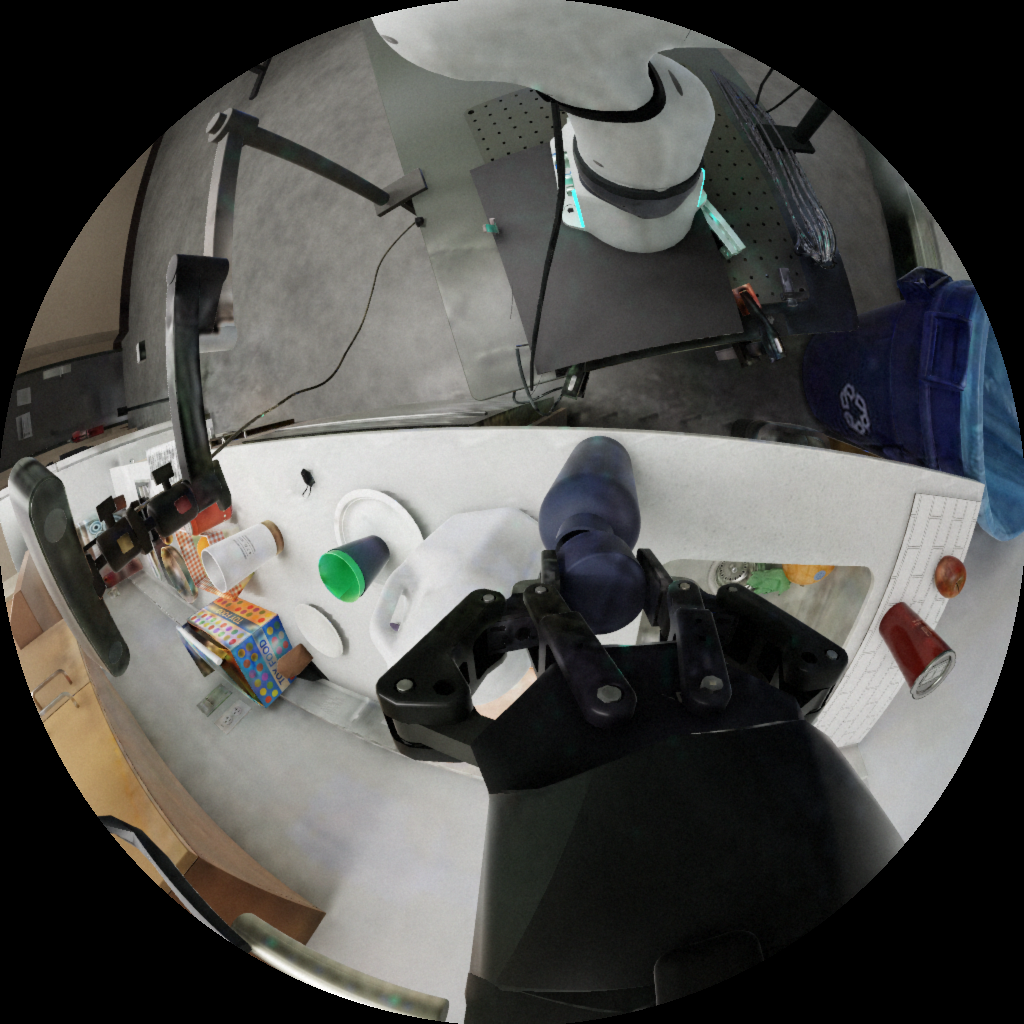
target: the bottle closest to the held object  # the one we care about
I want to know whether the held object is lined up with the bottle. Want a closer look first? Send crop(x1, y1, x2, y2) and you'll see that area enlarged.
crop(500, 480, 680, 660)
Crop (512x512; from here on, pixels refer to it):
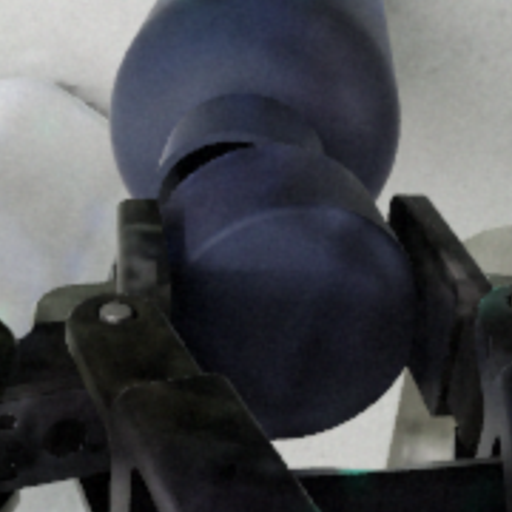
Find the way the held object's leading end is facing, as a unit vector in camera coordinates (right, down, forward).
[0.06, -0.29, 0.96]
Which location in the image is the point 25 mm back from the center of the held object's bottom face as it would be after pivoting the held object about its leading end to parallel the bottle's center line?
(252, 334)
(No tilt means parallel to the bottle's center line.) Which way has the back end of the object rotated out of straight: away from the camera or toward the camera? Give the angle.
Toward the camera, 5.8°
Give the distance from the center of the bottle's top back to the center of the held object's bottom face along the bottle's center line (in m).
0.0250 m
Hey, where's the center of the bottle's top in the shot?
(235, 214)
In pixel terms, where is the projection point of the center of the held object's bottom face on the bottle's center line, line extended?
(220, 278)
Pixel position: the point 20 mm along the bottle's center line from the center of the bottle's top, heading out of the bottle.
(223, 264)
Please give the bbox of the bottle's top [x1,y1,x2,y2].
[147, 132, 324, 290]
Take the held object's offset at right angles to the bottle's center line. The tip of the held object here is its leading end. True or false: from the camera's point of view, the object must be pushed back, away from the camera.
True
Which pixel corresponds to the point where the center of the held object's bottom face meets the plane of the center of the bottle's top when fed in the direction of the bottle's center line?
(274, 192)
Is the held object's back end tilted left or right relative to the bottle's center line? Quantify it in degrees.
Right, 12.3 degrees
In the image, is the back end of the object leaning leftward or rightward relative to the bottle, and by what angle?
Rightward, 12.3°
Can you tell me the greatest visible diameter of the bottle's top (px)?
179 px
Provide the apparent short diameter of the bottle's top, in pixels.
157 px
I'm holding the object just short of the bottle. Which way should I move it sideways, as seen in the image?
Left.
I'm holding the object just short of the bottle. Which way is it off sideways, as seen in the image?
Right.
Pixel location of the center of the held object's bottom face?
(265, 254)
